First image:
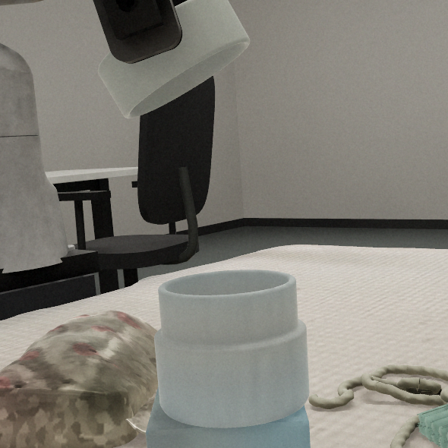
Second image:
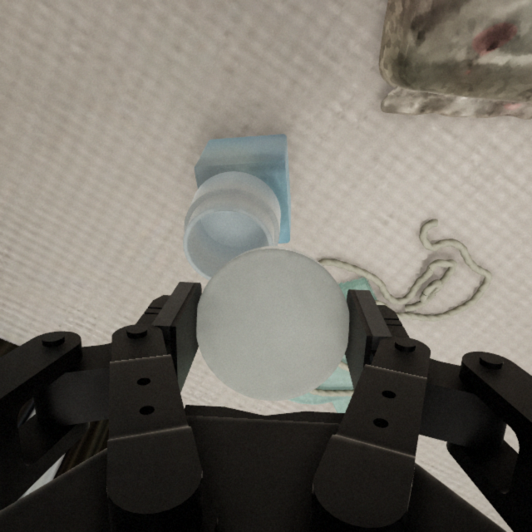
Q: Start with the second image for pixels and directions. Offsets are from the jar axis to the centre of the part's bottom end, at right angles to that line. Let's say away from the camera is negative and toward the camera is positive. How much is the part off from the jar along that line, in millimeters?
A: +14.6 mm

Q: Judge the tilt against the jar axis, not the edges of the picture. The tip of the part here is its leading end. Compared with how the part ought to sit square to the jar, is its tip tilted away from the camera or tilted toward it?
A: Away from the camera

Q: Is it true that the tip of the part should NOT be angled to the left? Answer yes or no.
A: no

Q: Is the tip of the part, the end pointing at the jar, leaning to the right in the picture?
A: Yes

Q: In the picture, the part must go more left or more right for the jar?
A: More left

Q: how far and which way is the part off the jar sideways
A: 23.1 mm right

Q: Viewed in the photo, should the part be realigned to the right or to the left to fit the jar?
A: Left
